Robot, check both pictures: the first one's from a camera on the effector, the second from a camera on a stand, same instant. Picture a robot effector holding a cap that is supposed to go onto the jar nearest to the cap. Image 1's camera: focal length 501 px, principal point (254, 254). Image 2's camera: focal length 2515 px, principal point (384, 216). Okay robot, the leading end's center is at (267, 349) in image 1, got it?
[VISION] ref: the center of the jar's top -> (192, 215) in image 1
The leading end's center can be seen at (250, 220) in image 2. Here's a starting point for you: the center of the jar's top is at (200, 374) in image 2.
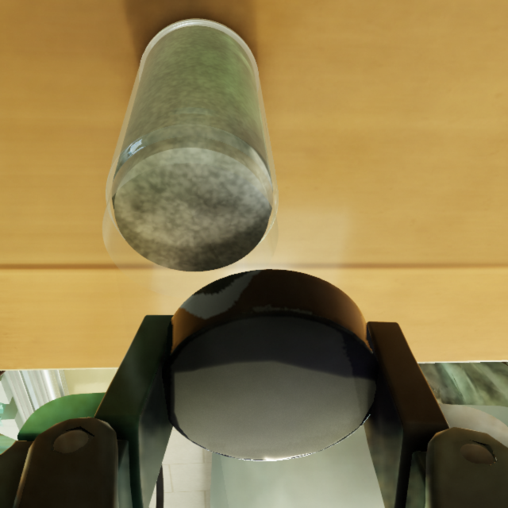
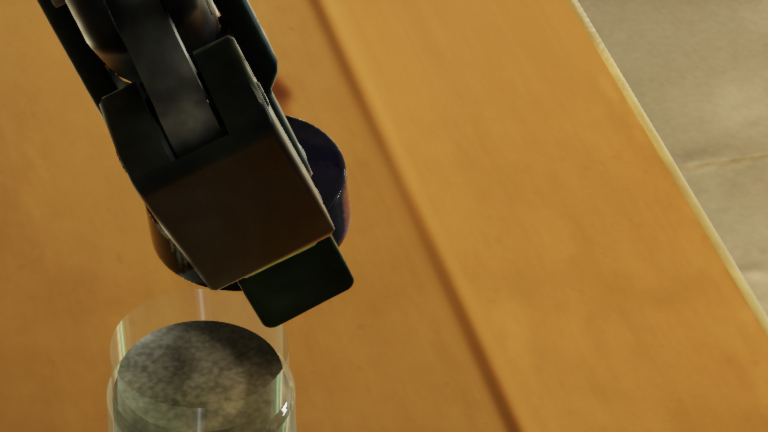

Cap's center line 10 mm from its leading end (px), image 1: (269, 385)
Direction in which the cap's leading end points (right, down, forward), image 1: [-0.03, -0.57, 0.82]
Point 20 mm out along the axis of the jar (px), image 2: (198, 306)
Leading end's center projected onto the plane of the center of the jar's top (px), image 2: (252, 315)
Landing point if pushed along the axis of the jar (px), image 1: (258, 264)

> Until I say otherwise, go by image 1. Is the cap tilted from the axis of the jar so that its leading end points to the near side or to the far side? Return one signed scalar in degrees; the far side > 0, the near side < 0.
7

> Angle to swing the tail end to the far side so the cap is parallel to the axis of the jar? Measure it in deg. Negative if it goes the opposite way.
7

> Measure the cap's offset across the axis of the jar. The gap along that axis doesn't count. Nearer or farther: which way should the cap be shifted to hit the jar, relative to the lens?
Nearer

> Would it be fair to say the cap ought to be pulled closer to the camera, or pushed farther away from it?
pulled

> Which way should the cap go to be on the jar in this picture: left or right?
left

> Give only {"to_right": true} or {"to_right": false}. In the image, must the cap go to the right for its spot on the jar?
{"to_right": false}

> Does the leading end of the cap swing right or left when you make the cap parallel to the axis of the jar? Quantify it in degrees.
2° left

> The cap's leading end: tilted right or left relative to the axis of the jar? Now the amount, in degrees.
2° right

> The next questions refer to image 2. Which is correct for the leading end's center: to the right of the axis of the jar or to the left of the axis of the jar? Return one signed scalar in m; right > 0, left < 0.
0.0120

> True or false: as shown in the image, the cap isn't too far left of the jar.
True
